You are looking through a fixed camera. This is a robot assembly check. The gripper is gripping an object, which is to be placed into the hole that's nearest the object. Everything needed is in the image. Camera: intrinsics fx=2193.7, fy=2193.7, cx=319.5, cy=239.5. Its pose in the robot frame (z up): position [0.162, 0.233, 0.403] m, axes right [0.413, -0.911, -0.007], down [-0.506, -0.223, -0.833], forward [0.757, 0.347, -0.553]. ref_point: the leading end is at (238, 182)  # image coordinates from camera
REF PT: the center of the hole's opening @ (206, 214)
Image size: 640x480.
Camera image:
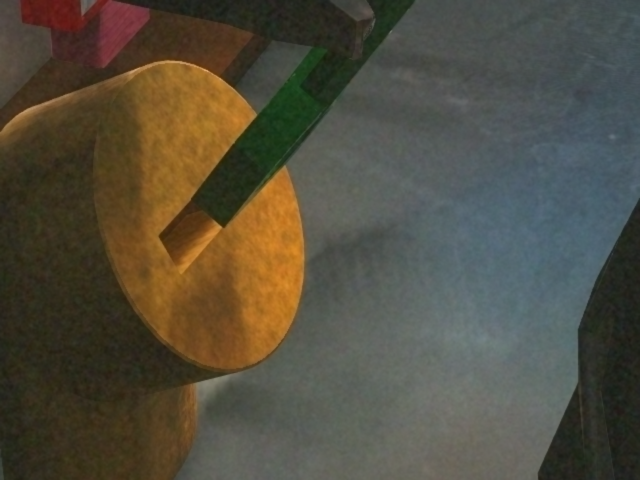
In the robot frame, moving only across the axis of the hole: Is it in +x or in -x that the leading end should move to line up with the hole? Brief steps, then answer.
Move down in the image ≈ 5.4 mm, along [-0.34, -0.47, -0.81]
Move away from the camera ≈ -1.1 mm, along [0.94, -0.17, -0.29]
x: 5.4 × -0.34 + -1.1 × 0.94 = -2.9 mm
Answer: -x
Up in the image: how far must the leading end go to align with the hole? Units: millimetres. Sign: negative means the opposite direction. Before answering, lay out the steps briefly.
Leading end at (238, 182), hole at (206, 214)
Gap along the axis ≈ 12.3 mm
Pushed straight in, it lands at (202, 194)
Its miss has a component of 20.8 px up in the image
Scale that way ≈ 3.88 px/mm
Offset = 20.8 / 3.88 = 5.4 mm
Answer: -5.4
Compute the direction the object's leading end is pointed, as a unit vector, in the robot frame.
[0.05, 0.55, -0.83]
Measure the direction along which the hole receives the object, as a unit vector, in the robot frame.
[0.00, 0.87, -0.50]
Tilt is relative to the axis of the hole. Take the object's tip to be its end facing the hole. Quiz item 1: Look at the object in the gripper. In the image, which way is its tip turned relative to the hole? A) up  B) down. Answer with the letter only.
B
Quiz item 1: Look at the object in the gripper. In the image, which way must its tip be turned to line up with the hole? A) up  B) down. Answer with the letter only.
A
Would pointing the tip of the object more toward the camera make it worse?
No
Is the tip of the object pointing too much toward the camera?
No
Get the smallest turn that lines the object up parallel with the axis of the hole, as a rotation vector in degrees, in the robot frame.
[27, 1, 3]
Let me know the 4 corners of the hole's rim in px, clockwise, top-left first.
(230, 157), (251, 194), (180, 275), (158, 235)
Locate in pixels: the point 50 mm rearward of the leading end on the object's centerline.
(332, 64)
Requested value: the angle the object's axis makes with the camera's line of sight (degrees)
46°
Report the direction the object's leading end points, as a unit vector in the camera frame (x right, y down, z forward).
[-0.47, 0.55, 0.69]
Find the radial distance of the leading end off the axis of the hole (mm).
5.5 mm
